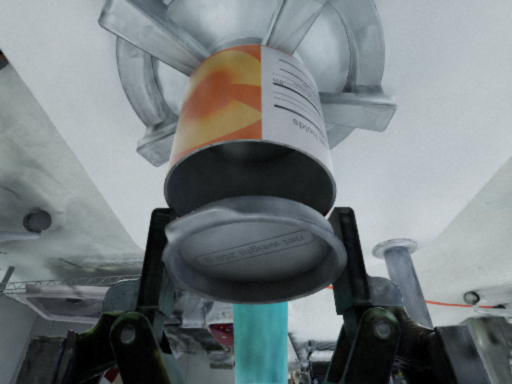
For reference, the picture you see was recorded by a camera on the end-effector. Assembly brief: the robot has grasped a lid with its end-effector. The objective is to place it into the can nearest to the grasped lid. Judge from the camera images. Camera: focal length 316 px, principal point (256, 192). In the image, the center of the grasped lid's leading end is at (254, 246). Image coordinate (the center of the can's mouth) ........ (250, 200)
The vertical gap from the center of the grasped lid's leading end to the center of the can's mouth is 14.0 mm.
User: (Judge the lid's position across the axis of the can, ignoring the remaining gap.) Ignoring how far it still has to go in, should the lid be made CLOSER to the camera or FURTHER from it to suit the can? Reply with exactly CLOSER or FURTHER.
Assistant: CLOSER
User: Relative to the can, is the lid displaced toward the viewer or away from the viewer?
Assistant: Away from the viewer
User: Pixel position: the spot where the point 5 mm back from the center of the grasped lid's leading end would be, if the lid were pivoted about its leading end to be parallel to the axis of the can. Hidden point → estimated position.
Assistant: (254, 258)
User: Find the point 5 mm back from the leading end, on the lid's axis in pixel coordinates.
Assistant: (254, 258)
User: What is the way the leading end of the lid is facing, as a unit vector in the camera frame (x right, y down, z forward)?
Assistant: [-0.01, -0.76, 0.66]
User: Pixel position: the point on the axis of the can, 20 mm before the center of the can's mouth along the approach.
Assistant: (249, 247)
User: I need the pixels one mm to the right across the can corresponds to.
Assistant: 2.6
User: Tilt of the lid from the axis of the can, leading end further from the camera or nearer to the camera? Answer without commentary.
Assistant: Further
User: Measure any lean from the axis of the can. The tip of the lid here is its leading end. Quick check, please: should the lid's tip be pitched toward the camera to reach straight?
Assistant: Yes
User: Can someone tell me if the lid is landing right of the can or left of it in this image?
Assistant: It's landing right of it.
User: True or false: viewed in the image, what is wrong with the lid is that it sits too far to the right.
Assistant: True
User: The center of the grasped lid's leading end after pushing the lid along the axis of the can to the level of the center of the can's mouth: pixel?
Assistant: (254, 215)
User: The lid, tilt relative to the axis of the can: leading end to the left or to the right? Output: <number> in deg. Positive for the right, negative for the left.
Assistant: -1
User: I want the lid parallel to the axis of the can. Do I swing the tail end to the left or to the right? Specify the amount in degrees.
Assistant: 1° left
